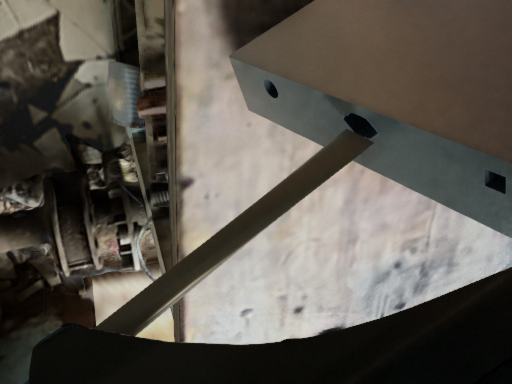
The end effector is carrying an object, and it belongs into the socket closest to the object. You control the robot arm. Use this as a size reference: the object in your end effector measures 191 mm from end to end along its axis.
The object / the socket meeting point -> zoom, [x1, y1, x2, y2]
[260, 70, 430, 240]
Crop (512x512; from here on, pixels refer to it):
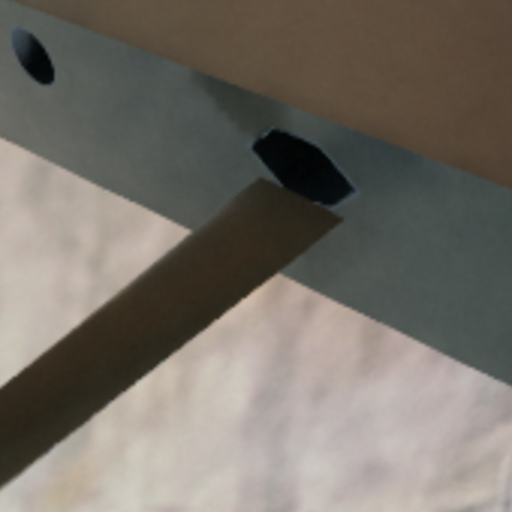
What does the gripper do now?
Tilt the object's rear end 5 degrees nearer to the camera, pivoting on its leading end. Move the object 2 mm toward the top of the picture. Then slide it straight in.
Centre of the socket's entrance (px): (301, 168)
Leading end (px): (300, 197)
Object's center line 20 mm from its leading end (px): (162, 308)
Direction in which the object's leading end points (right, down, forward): [0.77, -0.60, 0.22]
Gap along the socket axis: 2 mm
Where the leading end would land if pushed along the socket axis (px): (316, 185)
